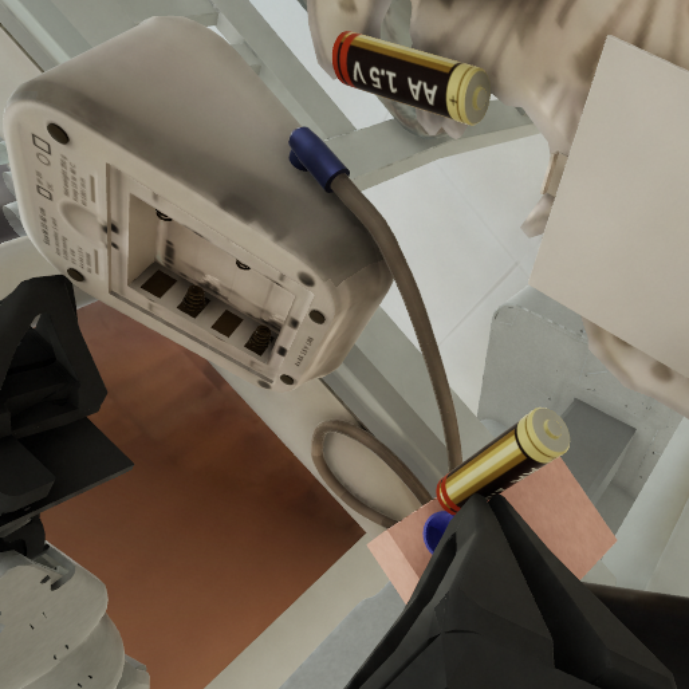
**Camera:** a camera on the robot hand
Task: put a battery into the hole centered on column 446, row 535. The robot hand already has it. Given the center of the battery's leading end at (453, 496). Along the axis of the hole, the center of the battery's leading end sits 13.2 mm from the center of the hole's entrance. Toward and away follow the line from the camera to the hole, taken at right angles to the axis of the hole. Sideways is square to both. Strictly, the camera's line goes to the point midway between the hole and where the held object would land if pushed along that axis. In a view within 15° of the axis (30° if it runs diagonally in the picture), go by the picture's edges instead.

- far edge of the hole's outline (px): (462, 524)
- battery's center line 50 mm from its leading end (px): (554, 427)
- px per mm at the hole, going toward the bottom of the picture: 3.0
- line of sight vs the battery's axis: 39°
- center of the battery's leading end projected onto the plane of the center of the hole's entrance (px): (436, 508)
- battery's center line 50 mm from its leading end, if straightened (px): (542, 434)
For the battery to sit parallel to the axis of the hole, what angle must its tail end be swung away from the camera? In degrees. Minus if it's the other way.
-6
